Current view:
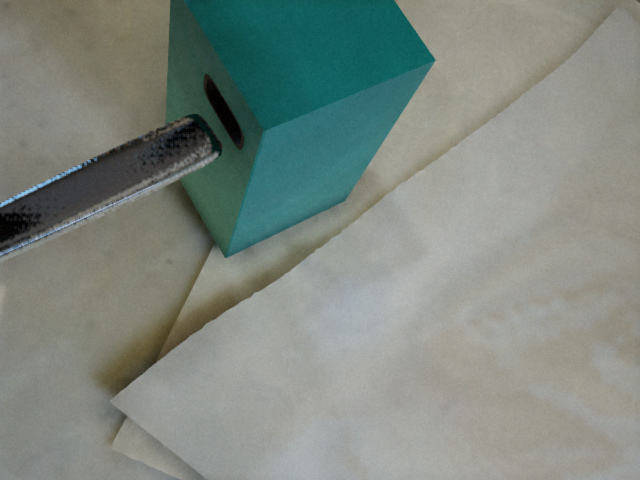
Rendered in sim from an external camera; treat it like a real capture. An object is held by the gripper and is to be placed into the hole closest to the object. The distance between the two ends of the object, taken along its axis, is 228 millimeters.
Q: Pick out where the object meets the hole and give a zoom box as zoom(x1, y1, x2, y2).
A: zoom(20, 0, 270, 250)
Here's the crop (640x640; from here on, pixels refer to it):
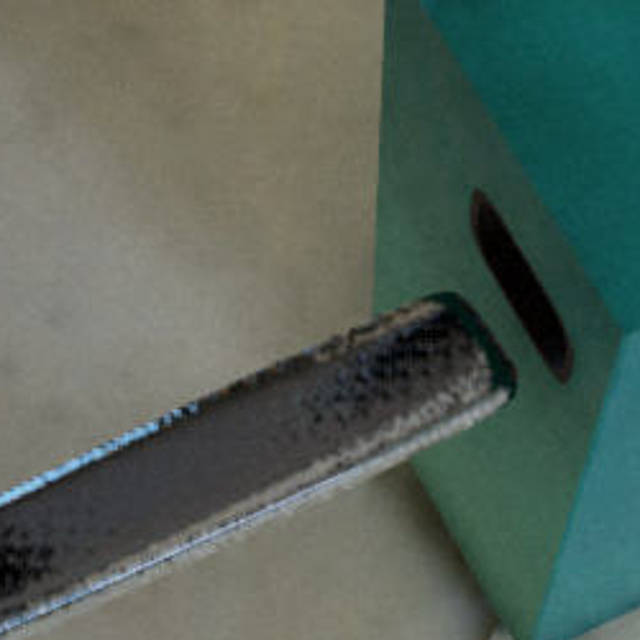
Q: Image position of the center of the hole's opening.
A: (520, 287)
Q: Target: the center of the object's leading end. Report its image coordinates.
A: (493, 339)
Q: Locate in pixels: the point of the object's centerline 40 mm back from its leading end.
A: (140, 505)
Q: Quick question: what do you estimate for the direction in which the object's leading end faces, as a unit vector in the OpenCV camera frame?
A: [0.79, -0.47, 0.41]
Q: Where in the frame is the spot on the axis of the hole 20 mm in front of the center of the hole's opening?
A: (347, 354)
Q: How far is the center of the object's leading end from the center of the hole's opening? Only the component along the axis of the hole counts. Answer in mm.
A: 5 mm
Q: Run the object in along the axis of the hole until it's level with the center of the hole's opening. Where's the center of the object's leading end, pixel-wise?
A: (534, 322)
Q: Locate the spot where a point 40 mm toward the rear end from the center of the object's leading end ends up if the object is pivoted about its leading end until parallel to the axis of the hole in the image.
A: (127, 486)
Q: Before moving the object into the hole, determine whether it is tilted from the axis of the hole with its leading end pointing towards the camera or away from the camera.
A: Away
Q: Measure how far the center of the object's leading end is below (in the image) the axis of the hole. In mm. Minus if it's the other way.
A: 4
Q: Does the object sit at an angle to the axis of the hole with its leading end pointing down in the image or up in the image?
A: Up
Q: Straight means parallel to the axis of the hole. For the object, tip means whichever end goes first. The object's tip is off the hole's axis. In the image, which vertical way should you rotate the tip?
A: Down
